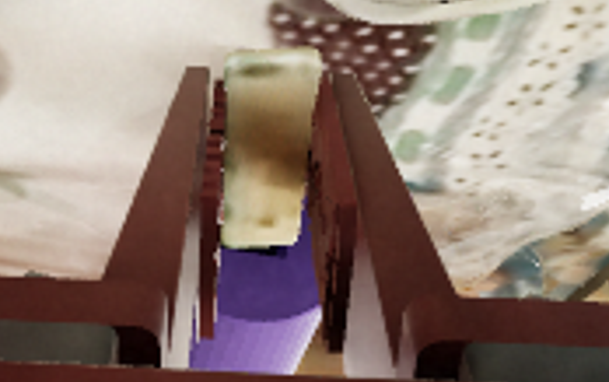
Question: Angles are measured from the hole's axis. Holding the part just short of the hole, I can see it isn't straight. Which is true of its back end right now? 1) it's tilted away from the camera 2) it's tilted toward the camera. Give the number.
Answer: 1
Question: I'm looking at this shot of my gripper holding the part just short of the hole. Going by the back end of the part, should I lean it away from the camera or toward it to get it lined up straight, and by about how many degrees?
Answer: Toward the camera, 6°
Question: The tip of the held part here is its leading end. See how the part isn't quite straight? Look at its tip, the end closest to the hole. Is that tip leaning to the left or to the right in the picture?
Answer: Right
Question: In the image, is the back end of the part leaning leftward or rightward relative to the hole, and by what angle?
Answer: Leftward, 13°
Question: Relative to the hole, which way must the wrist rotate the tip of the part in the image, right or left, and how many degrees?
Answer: Left, 13 degrees
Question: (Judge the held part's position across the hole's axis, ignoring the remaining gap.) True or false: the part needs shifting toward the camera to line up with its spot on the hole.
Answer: False
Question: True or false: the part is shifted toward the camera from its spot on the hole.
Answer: True
